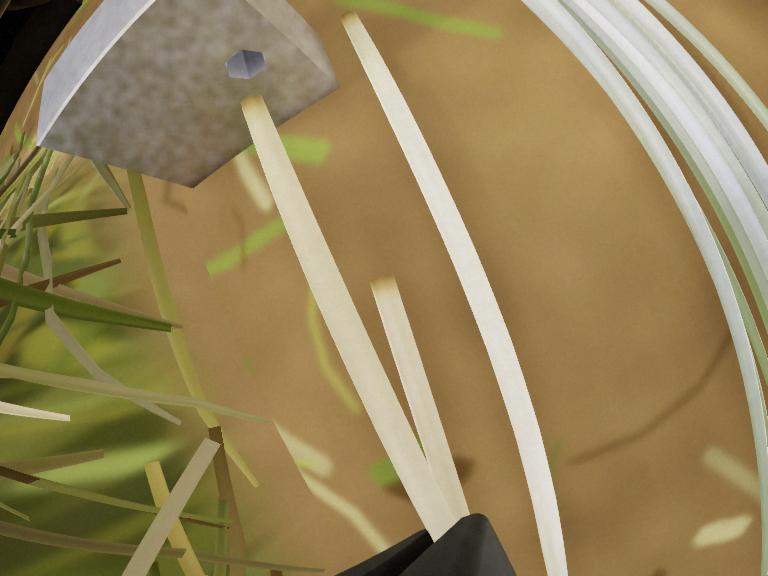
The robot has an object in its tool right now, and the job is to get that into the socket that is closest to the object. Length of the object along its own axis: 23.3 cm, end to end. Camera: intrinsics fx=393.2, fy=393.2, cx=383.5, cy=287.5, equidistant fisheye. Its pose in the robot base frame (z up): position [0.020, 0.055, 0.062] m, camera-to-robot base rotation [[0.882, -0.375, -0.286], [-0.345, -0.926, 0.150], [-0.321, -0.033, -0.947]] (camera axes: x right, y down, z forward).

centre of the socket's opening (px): [246, 64]
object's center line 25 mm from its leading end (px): [306, 229]
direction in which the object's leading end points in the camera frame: [-0.44, -0.89, 0.11]
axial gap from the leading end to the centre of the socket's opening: 11 mm
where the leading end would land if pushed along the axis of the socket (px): [240, 58]

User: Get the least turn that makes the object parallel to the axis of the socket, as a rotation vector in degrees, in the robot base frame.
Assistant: [-4, 0, -5]

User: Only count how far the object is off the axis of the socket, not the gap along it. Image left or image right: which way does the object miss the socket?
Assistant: Image left

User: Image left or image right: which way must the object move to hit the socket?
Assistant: Image right

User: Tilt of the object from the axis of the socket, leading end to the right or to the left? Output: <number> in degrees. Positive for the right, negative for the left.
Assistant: -5.8

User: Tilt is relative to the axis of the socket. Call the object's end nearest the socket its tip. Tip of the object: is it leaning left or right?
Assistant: Left.

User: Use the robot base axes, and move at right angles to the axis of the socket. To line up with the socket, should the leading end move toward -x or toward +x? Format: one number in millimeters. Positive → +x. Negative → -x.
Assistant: 0

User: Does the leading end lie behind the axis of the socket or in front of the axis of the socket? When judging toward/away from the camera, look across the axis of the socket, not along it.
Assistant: in front

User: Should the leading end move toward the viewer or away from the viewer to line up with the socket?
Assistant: away

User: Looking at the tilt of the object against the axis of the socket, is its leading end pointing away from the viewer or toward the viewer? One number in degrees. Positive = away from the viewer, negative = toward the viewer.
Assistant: -1.0
